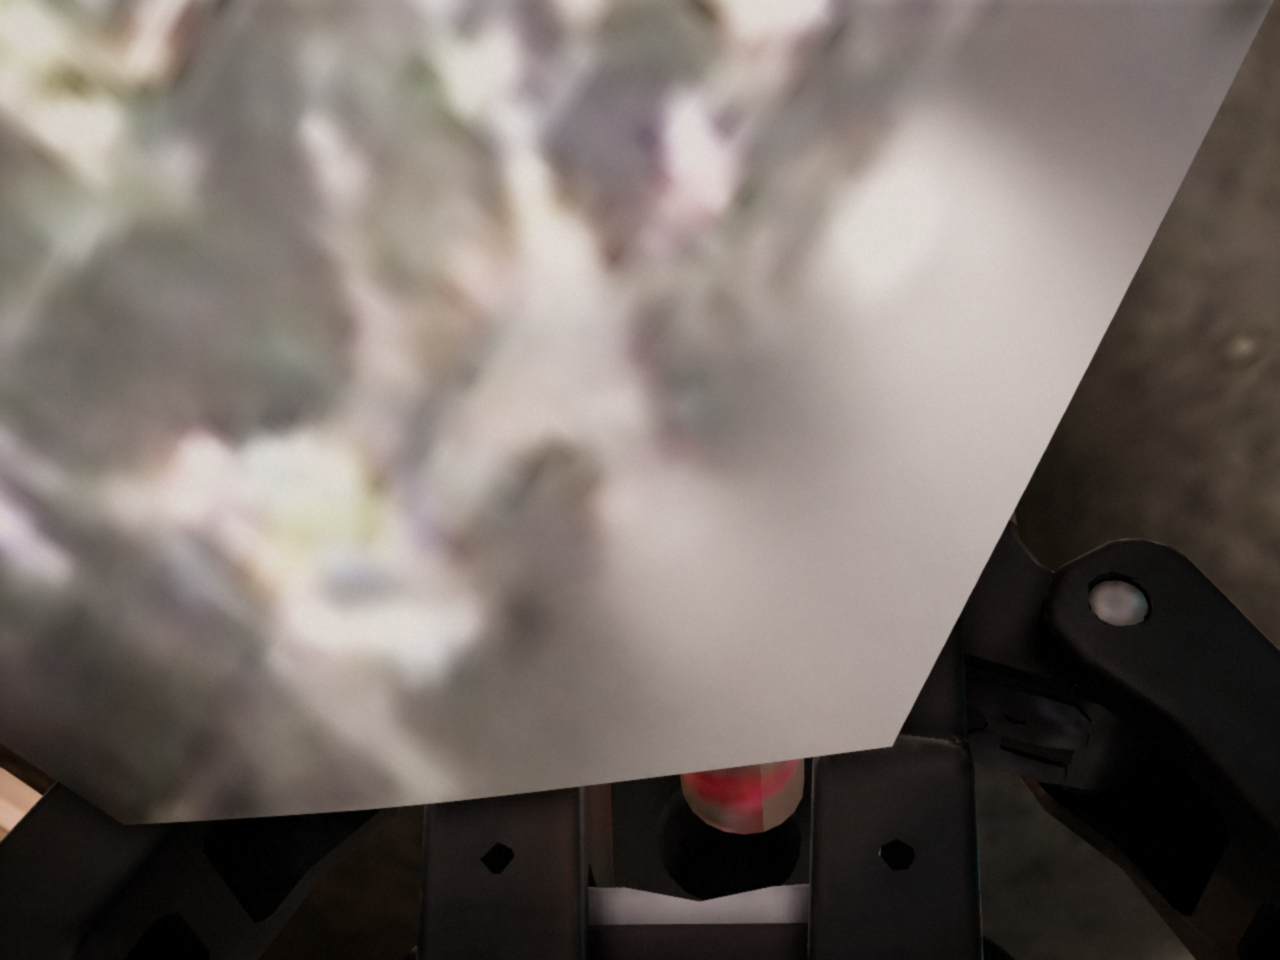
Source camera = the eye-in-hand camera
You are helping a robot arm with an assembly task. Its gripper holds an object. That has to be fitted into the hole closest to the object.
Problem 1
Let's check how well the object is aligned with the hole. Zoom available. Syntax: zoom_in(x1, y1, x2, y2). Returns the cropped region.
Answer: zoom_in(570, 620, 910, 960)
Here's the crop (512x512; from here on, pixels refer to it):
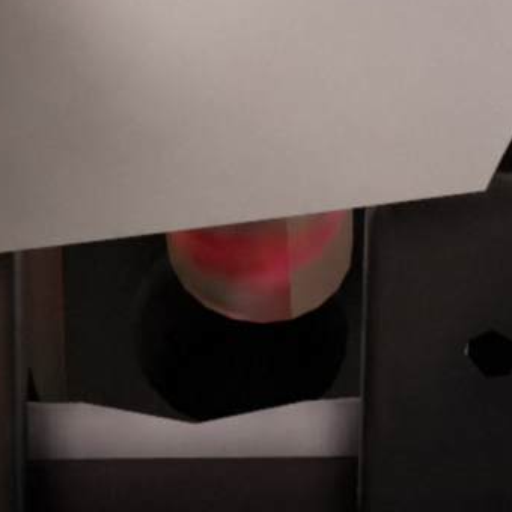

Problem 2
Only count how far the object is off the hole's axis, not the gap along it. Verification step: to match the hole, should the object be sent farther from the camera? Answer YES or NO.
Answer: NO

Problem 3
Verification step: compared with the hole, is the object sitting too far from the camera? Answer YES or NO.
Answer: YES

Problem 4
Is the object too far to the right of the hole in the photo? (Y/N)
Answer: Y

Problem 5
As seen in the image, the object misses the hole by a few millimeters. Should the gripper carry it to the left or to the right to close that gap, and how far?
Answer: To the left, 3.5 mm

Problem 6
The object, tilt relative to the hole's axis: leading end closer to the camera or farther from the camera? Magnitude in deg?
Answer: closer, 7 degrees

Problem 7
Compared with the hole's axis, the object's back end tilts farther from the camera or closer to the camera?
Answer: farther
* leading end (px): (259, 242)
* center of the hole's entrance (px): (238, 326)
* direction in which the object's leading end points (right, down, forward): [0.10, 0.67, 0.74]
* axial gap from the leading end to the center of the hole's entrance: 3.8 mm
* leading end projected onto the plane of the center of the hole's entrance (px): (261, 256)
